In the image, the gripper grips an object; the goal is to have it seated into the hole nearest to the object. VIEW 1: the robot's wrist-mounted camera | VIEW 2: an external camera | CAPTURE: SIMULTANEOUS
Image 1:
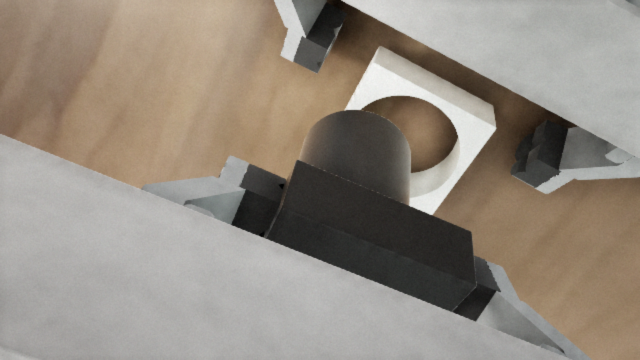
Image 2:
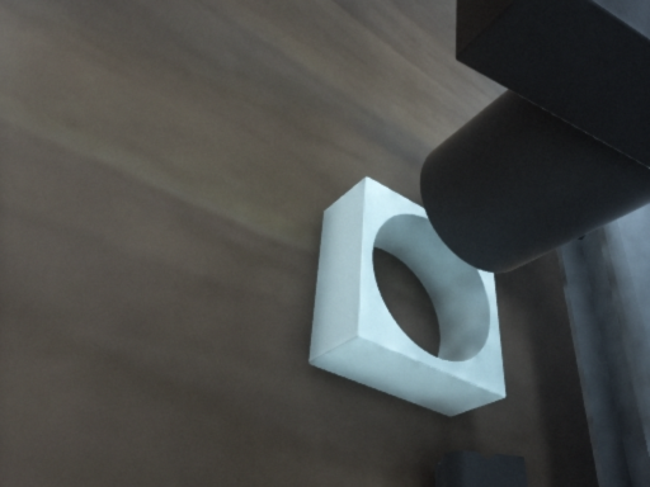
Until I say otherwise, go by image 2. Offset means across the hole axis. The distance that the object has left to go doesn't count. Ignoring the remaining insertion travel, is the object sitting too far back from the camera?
Yes.

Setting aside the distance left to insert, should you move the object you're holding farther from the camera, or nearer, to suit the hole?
Nearer

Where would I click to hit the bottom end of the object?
(476, 206)

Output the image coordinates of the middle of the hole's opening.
(434, 284)

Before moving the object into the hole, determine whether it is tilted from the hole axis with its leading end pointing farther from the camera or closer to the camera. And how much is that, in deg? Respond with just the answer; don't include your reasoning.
9° farther

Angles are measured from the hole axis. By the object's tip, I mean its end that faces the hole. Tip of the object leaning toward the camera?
No

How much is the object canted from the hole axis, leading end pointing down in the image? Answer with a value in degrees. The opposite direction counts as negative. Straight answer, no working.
-1

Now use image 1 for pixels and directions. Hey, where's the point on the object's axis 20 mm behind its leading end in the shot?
(349, 194)

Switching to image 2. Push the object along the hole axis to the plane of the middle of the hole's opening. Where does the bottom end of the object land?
(429, 237)

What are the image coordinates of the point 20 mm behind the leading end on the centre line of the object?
(536, 168)

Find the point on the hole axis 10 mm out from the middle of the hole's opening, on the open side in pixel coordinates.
(463, 268)

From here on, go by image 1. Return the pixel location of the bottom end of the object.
(356, 155)

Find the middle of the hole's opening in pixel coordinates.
(400, 149)

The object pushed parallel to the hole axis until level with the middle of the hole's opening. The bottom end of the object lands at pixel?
(363, 133)

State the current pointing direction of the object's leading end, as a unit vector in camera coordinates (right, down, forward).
[0.15, -0.62, 0.77]

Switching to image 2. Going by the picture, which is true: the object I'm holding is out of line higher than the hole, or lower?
higher

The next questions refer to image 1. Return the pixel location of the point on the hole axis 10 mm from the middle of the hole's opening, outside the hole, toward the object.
(398, 162)
